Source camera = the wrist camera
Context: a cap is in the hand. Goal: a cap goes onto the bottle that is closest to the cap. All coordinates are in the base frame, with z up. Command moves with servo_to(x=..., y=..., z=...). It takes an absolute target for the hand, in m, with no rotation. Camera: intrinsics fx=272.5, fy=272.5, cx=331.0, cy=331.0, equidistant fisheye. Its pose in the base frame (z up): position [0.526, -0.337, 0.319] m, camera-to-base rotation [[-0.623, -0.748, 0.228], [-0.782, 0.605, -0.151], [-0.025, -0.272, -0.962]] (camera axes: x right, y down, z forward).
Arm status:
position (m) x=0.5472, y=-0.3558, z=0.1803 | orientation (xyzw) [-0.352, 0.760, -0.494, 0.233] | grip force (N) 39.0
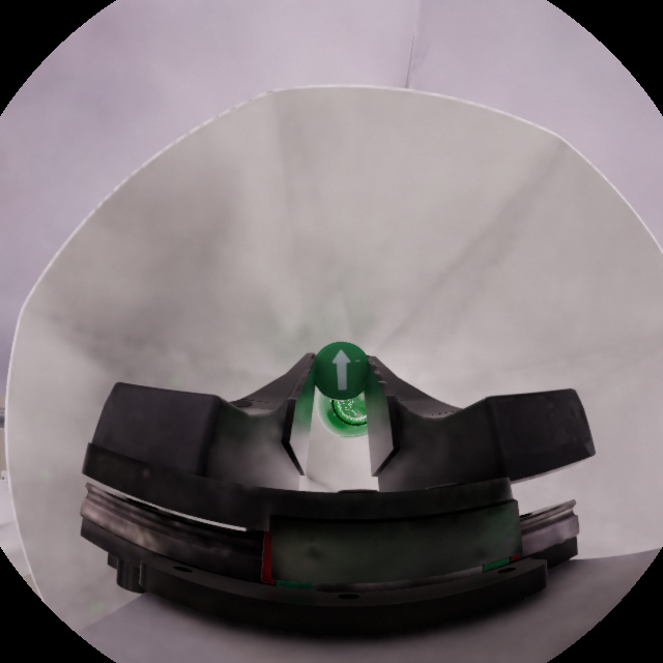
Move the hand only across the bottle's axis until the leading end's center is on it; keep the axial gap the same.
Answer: servo_to(x=0.5299, y=-0.3544, z=0.1803)

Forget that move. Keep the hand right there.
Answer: servo_to(x=0.5472, y=-0.3558, z=0.1803)
